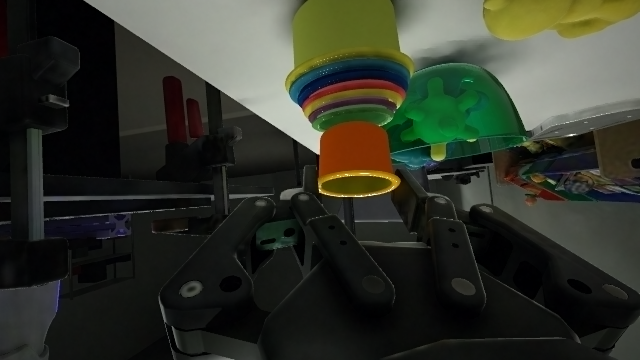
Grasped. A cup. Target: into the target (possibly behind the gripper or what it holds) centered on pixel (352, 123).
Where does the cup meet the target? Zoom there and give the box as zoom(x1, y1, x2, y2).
zoom(290, 60, 450, 220)
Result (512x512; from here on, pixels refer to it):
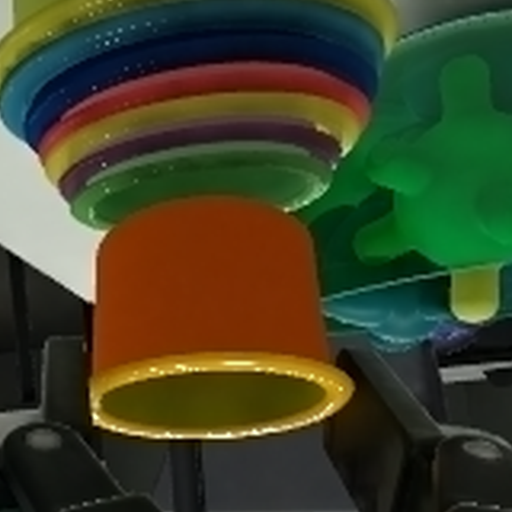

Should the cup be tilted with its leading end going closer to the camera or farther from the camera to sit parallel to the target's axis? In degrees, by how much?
closer, 14°

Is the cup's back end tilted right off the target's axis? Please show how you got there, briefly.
Leading end at [202, 242]
30 mm back along its center line: [209, 387]
If it were straight, that would be at [217, 393]
The difference has a component of 7.5 px left
At about 5.28 px/mm, that's 7.5 / 5.28 = 1.4 mm
Its back end leans asin(1.4 / 30) = 3° that way, so its leading end points right
=> no

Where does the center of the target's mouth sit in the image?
[199, 204]

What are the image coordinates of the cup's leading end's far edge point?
[205, 282]

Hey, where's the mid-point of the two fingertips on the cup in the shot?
[203, 381]

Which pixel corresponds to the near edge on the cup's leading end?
[198, 191]

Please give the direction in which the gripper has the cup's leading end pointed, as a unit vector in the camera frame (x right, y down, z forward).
[-0.01, -0.95, 0.30]

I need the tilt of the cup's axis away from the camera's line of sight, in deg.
64°

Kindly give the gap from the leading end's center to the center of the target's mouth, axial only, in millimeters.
10.8 mm

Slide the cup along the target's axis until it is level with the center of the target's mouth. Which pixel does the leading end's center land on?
[197, 188]

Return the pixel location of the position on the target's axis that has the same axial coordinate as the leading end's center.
[204, 254]
